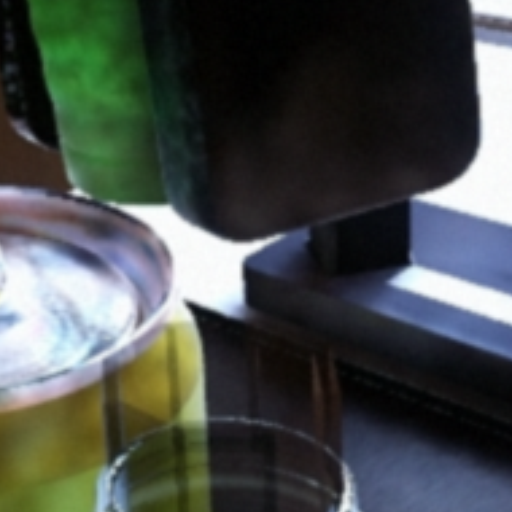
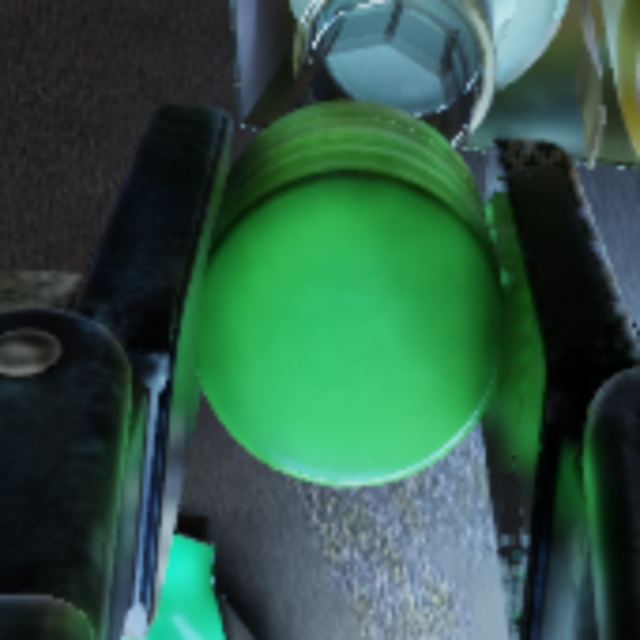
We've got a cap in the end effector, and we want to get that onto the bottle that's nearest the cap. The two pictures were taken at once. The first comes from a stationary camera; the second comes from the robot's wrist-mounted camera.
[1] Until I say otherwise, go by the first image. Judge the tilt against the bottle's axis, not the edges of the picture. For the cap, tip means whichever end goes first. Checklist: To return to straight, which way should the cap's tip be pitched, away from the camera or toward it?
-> The tip should be pitched 5° away from the camera.
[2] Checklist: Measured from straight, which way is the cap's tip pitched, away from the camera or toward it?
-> The tip is pitched 5° toward the camera.
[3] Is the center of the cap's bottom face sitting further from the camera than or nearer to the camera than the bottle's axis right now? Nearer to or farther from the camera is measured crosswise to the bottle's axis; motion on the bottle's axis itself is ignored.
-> Further
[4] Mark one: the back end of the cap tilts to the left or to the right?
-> left
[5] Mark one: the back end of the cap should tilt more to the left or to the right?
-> right
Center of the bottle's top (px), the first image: (217, 373)
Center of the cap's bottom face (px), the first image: (227, 144)
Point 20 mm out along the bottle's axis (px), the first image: (205, 163)
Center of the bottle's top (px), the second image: (375, 122)
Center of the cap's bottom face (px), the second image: (349, 236)
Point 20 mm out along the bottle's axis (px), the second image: (347, 208)
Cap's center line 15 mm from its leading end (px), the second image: (349, 314)
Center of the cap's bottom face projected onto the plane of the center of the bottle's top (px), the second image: (377, 142)
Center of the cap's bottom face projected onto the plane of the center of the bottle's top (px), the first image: (237, 364)
